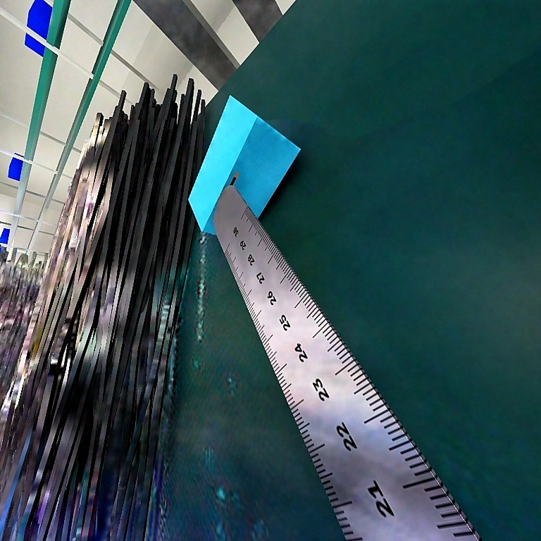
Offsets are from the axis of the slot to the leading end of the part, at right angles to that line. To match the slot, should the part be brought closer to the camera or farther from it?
Farther
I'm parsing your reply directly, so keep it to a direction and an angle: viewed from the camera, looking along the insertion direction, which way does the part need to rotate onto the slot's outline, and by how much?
clockwise 3°
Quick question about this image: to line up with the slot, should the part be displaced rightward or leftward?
It should be displaced rightward.
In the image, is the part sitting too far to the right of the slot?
No
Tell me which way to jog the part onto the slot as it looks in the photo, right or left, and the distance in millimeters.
Right, 3 millimeters
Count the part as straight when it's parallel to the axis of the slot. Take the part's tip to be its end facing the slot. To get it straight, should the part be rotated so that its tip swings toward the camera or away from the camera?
Toward the camera
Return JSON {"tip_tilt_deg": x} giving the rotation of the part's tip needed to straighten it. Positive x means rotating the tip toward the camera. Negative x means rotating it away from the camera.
{"tip_tilt_deg": 5}
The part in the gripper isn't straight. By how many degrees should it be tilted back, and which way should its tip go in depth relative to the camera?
5°, tip toward the camera
